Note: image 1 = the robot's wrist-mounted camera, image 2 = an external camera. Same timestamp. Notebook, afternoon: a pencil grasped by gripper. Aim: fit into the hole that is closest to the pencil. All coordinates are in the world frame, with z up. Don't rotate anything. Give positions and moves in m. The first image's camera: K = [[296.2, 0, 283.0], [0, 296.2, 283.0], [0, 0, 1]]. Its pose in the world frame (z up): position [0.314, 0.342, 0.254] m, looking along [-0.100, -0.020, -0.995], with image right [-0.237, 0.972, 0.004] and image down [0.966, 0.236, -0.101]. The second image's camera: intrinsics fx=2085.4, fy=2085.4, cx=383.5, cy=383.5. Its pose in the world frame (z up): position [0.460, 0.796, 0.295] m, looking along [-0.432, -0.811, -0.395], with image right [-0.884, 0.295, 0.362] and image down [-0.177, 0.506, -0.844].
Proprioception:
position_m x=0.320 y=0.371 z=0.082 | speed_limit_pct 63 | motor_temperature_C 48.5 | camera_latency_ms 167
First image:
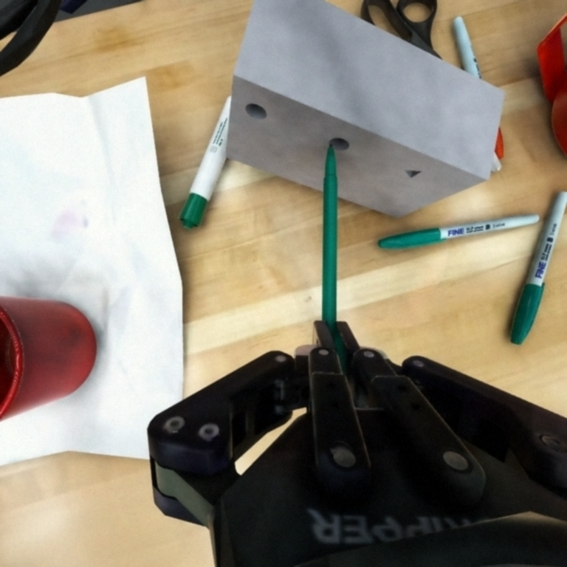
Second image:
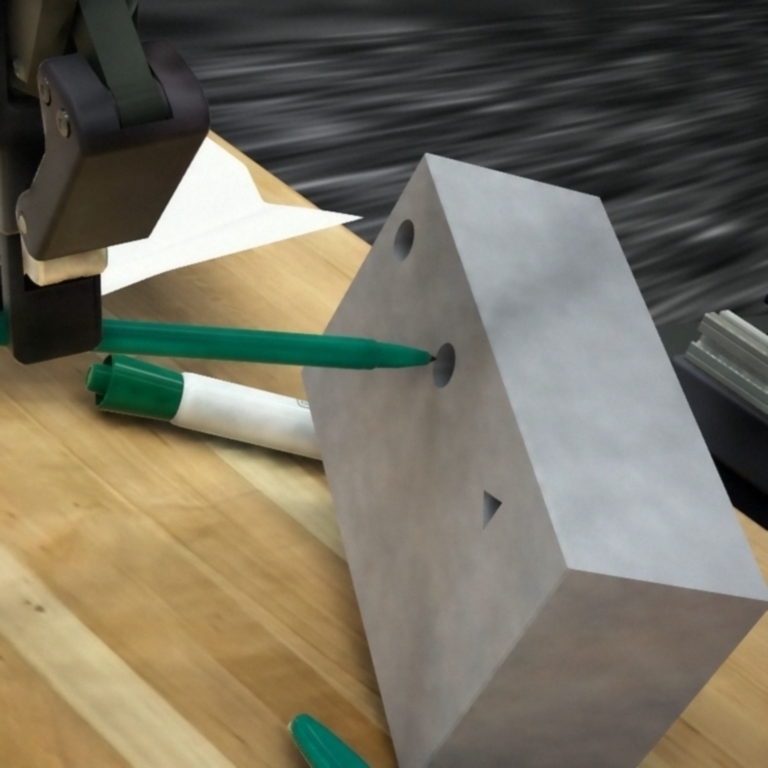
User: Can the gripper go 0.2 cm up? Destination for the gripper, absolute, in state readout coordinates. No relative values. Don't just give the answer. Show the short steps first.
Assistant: Now at x=0.320 y=0.371 z=0.082
Move by x=0.000 y=0.000 z=0.002
x: 0.320 + 0.000 = 0.320
y: 0.371 + 0.000 = 0.371
z: 0.082 + 0.002 = 0.084
Final answer: x=0.320 y=0.371 z=0.084

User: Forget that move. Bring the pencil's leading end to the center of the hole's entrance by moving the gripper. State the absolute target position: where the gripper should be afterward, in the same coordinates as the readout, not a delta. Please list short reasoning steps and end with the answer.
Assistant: Now at x=0.320 y=0.371 z=0.082
Move by x=0.000 y=0.005 z=0.001
x: 0.320 + 0.000 = 0.320
y: 0.371 + 0.005 = 0.376
z: 0.082 + 0.001 = 0.083
Final answer: x=0.320 y=0.376 z=0.083
